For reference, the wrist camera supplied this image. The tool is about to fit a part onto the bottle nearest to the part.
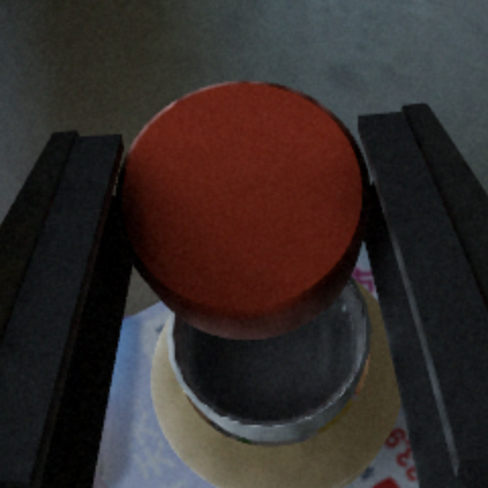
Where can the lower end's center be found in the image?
[248, 229]

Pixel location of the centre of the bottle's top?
[268, 332]

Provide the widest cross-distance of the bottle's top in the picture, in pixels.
206

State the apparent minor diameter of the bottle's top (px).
192

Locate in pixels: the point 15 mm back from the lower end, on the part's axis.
[243, 201]

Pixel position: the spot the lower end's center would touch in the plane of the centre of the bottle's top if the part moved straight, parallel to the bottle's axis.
[251, 240]

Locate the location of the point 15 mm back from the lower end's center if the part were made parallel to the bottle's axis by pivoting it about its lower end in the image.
[242, 194]

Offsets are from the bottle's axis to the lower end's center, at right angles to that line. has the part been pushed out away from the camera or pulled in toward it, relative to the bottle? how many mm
pushed out away from the camera, 18.0 mm

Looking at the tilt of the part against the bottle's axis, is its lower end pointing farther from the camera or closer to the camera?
farther

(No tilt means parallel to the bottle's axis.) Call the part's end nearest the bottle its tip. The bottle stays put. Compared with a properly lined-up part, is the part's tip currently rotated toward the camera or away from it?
The tip is rotated 4.4° away from the camera.
